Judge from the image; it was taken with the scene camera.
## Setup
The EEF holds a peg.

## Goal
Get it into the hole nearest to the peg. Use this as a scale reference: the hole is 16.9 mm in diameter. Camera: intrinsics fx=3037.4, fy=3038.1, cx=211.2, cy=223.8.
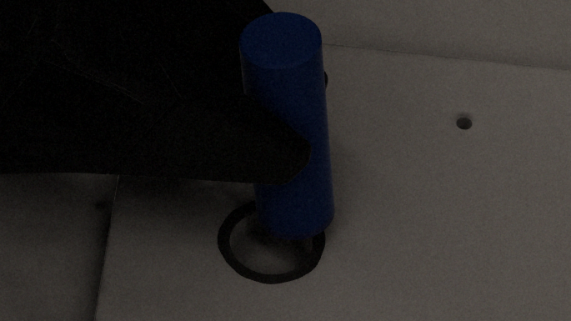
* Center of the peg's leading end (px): (295, 213)
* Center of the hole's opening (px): (271, 241)
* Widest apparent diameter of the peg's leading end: 78 px
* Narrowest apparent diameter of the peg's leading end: 57 px
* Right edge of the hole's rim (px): (312, 244)
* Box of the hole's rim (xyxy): [230, 208, 312, 274]
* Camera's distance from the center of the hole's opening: 62.5 cm
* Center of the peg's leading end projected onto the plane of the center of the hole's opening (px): (295, 220)
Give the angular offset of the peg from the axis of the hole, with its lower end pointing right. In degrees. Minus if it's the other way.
7.3
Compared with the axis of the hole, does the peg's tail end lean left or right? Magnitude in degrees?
Left, 7.3°
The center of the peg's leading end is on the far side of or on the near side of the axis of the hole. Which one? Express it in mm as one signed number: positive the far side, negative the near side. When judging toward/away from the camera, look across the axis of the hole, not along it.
5.8
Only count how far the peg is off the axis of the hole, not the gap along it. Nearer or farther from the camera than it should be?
farther
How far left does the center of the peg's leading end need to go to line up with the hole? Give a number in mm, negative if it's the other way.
4.6
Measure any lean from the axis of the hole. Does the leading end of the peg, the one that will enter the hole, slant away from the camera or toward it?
toward
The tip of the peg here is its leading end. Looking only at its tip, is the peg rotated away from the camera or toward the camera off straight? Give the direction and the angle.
Toward the camera, 5.4°
